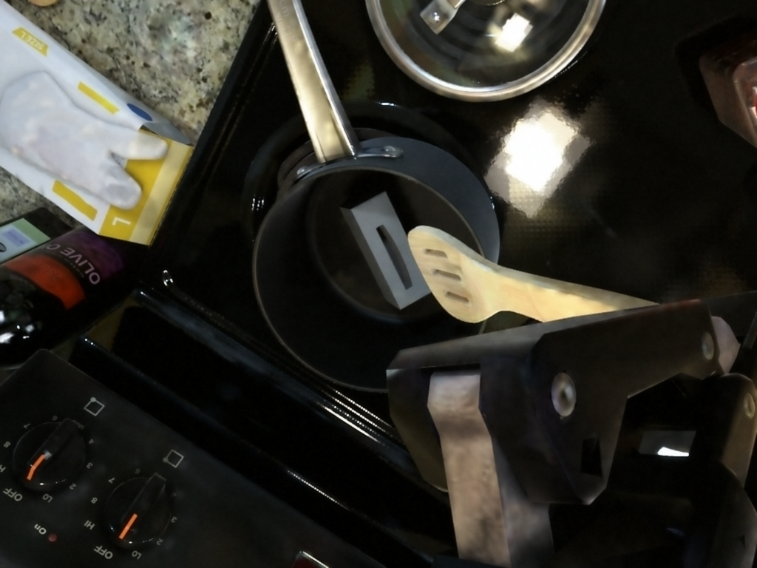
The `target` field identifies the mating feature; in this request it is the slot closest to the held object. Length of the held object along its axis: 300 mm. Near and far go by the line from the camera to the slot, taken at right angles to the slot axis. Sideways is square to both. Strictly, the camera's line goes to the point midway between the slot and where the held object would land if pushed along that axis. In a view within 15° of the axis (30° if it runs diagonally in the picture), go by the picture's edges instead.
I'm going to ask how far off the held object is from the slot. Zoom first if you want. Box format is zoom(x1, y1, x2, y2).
zoom(230, 100, 580, 450)
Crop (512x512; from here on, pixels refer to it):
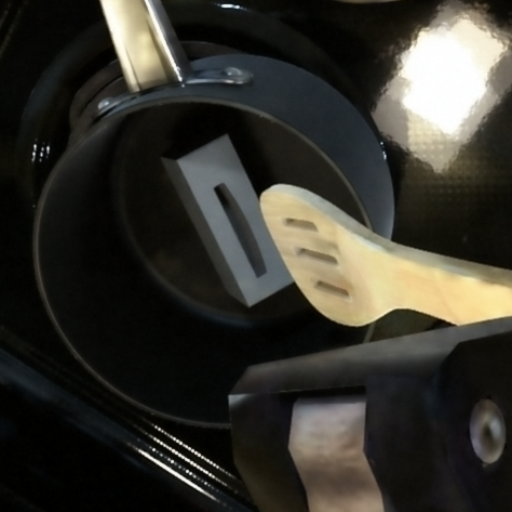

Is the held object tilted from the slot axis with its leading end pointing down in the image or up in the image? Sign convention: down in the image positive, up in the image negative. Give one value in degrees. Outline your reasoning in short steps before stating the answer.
Leading end at (280, 242)
50 mm back along its center line: (322, 256)
If it were straight, that would be at (323, 259)
The difference has a component of 2.5 px up in the image
At about 2.69 px/mm, that's 2.5 / 2.69 = 0.9 mm
Its back end leans asin(0.9 / 50) = 1° that way, so its leading end points down in the image
Answer: 1

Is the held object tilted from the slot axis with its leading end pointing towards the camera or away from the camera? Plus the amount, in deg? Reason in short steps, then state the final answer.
If it were straight, the held object would be seen about 20° from end-on
It's seen about 19° from end-on
Its back end leans 20 - 19 = 1° towards the camera, so its leading end points away from the camera
Answer: 1 degree away

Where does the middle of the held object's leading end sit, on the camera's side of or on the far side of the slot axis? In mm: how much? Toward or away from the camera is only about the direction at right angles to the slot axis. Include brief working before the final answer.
Leading end at (280, 242), slot at (242, 229)
Gap along the axis ≈ 101.6 mm
Pushed straight in, it lands at (218, 217)
Its miss has a component of 26.6 px towards the camera
Scale that way ≈ 1.82 px/mm
Offset = 26.6 / 1.82 = 14.6 mm
Answer: 14.6 mm to the camera's side

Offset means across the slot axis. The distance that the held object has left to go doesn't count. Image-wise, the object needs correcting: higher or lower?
Lower

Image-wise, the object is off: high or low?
High

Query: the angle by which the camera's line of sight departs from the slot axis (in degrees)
18

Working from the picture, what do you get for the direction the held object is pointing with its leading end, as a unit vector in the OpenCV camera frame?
[-0.25, -0.13, 0.96]
